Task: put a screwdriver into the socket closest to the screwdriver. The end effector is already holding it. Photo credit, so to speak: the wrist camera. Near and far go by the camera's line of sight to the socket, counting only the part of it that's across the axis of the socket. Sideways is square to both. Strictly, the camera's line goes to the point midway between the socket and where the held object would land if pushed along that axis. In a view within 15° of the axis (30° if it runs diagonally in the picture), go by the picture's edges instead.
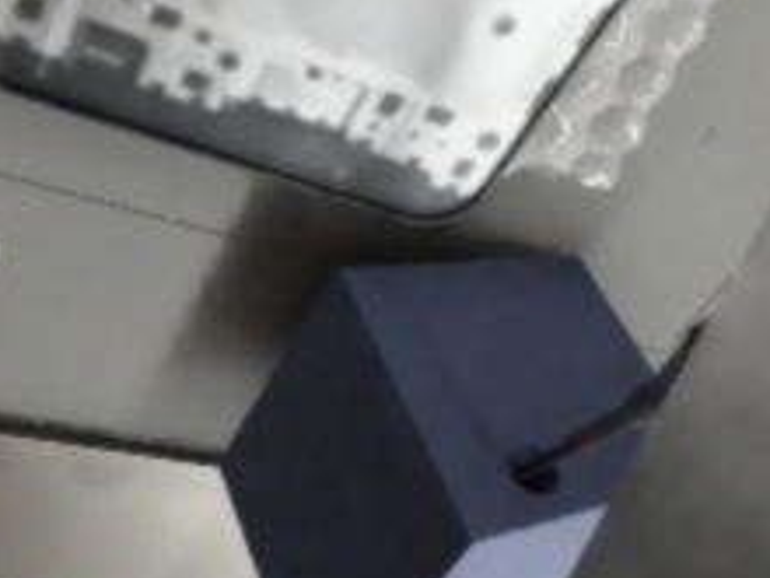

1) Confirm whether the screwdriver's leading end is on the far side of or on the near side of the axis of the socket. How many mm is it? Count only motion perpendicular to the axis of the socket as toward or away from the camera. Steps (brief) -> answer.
Leading end at (514, 477), socket at (532, 467)
Gap along the axis ≈ 0.3 mm
Pushed straight in, it lands at (513, 478)
Its miss has a component of 20.8 px to the near side
Scale that way ≈ 5.26 px/mm
Offset = 20.8 / 5.26 = 4.0 mm
Final answer: 4.0 mm to the near side
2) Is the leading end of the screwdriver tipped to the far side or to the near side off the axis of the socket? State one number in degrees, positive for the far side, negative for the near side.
17
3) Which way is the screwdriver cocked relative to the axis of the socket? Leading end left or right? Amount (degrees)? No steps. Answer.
11° left
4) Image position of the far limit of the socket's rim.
(545, 451)
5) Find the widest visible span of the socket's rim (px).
63
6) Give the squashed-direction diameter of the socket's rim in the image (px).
43
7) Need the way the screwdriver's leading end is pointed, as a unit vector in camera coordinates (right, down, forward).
[-0.51, 0.50, 0.70]
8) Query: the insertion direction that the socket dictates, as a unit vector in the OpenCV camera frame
[-0.51, 0.74, 0.45]
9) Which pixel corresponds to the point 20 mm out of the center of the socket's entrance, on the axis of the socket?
(607, 376)
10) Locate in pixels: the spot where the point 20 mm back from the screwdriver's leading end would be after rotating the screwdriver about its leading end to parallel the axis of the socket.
(590, 384)
